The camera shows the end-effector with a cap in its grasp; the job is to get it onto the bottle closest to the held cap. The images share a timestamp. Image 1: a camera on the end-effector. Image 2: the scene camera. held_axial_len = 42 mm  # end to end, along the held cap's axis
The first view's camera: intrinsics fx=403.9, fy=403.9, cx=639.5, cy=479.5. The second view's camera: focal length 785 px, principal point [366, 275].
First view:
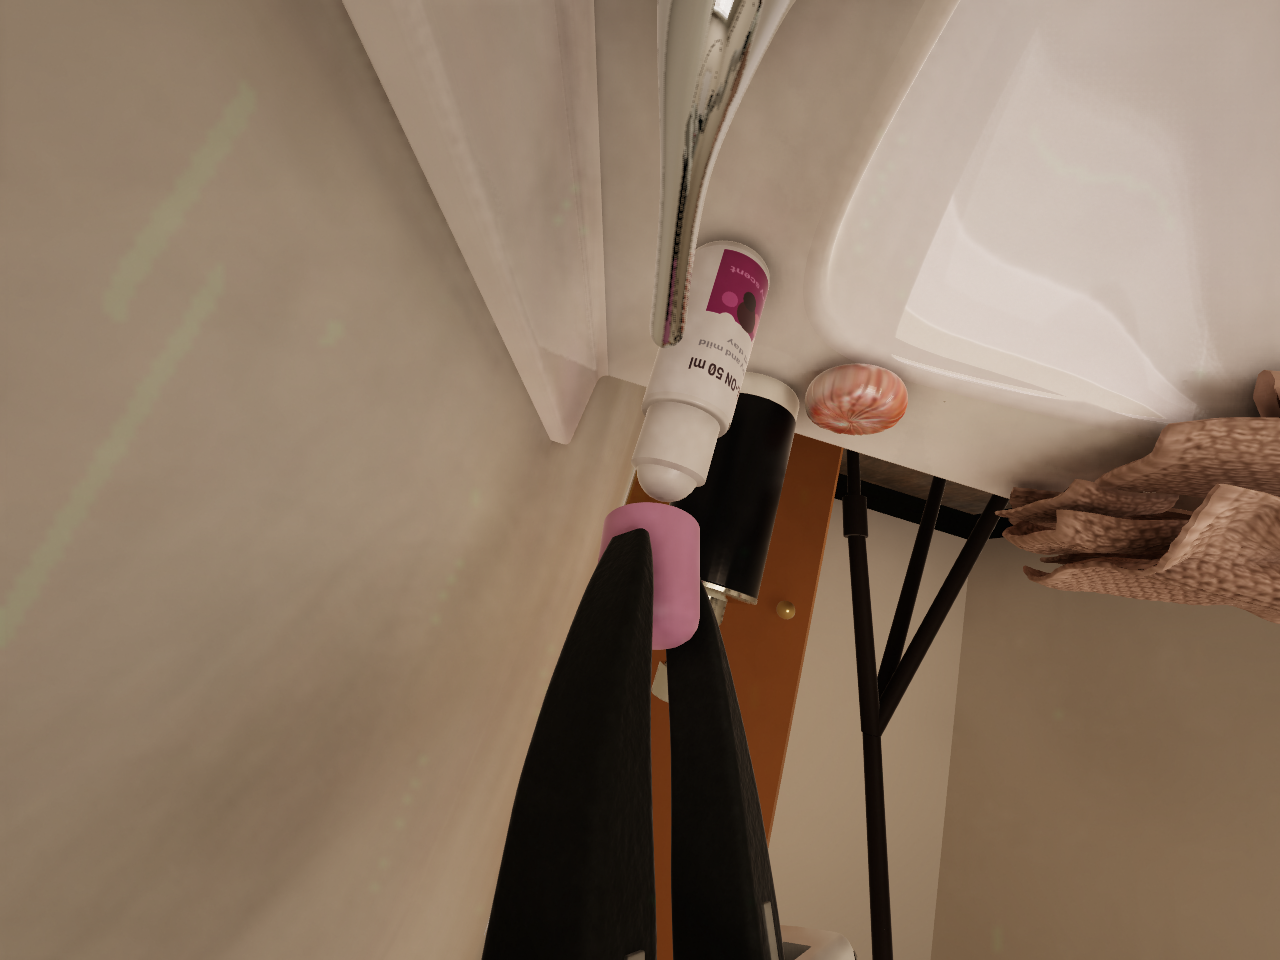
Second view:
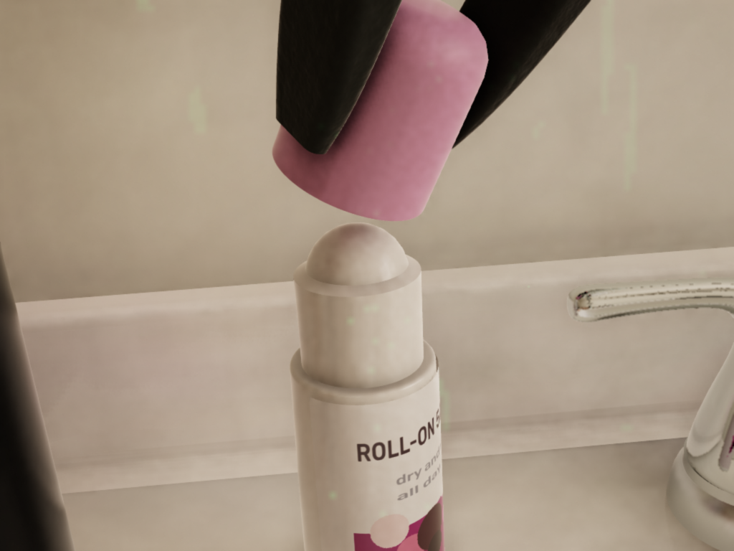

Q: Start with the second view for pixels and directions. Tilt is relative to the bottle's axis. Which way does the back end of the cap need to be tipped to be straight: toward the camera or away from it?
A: The back end needs to be tipped away from the camera.
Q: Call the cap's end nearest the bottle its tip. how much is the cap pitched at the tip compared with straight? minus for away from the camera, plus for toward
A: -10°
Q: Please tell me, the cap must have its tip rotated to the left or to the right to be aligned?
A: To the right.
